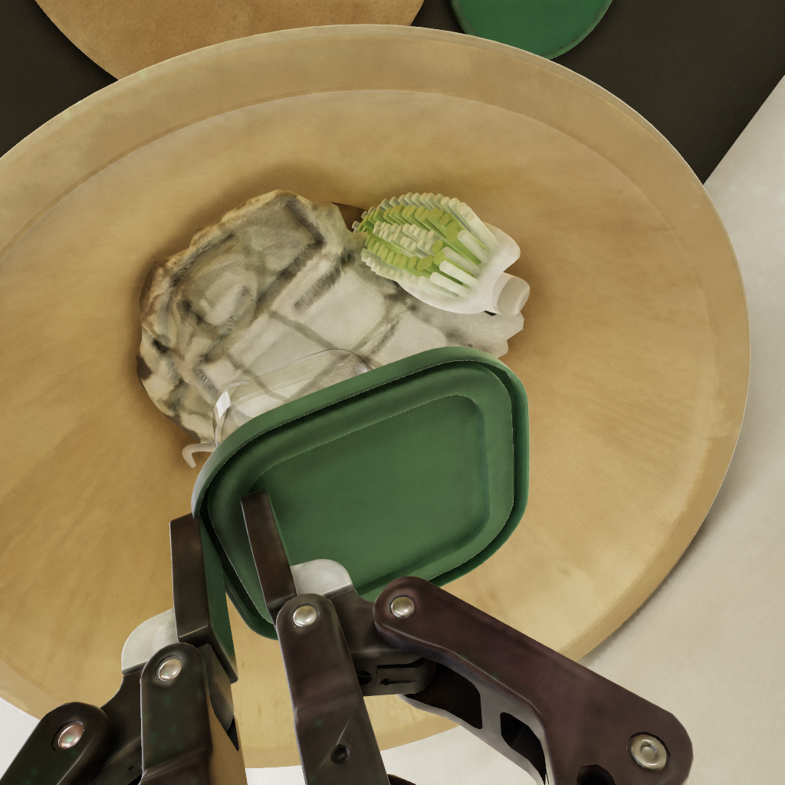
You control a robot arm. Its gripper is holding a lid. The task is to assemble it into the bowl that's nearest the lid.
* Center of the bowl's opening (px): [376, 502]
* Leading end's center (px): [376, 500]
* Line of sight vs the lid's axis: 51 degrees
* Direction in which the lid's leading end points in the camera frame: [-0.39, -0.57, 0.72]
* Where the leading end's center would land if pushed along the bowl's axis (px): [353, 431]
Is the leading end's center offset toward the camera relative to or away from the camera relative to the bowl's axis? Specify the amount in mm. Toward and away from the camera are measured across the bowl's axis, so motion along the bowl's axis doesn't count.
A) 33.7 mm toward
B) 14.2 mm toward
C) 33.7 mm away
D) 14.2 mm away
A
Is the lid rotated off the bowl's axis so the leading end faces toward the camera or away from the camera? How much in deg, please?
Toward, 9 degrees
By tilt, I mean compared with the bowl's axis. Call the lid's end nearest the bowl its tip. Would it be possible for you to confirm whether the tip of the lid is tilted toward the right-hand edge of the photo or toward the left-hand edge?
It is tilted toward the left-hand edge.
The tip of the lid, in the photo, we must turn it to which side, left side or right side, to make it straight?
right
